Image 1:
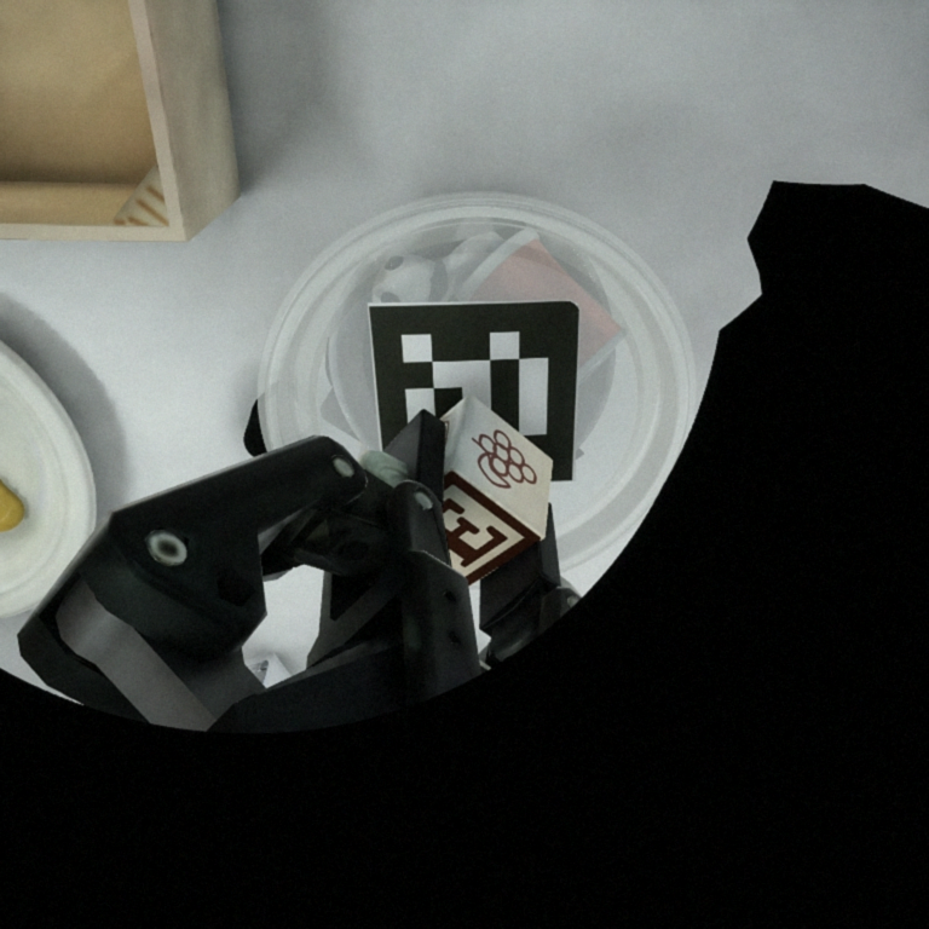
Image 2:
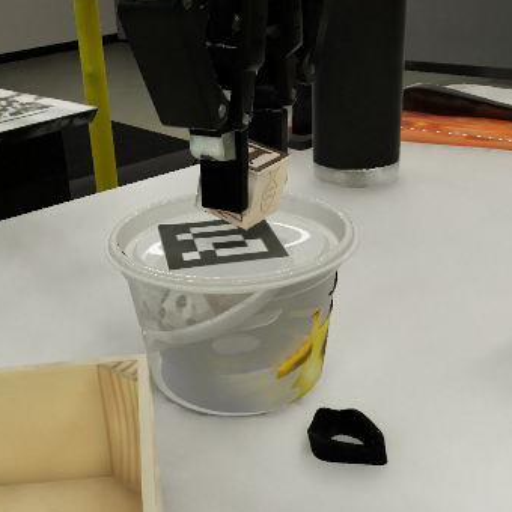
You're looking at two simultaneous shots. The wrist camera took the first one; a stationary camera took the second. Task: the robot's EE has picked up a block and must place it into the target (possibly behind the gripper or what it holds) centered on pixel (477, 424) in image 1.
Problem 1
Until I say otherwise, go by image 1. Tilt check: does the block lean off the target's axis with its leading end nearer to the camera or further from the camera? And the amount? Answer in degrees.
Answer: Nearer, 10°
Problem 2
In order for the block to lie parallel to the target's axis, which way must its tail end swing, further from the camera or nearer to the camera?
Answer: Nearer
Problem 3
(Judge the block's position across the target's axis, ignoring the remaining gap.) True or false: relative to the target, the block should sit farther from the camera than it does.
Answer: False
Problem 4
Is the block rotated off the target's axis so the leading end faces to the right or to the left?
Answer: Right
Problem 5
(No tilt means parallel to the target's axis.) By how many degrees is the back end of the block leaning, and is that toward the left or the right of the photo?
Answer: 10°, toward the left.
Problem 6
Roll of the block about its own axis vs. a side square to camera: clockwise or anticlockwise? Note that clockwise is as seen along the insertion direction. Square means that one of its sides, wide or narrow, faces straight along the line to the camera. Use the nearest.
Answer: Clockwise
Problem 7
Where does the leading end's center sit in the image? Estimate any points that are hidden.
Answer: [475, 455]
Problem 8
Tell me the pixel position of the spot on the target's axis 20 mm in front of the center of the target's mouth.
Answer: [479, 461]
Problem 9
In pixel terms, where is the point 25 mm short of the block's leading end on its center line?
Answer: [461, 521]
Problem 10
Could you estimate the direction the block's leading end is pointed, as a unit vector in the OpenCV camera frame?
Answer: [0.15, -0.64, 0.75]
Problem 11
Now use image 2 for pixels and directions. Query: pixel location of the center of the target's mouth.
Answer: [227, 227]
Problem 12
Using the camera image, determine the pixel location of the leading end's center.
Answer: [236, 209]
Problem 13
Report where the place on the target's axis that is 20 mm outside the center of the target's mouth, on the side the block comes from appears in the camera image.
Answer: [225, 187]
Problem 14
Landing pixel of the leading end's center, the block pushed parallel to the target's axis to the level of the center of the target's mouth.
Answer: [237, 226]
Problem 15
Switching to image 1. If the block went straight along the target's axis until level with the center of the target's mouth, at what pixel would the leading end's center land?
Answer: [474, 439]
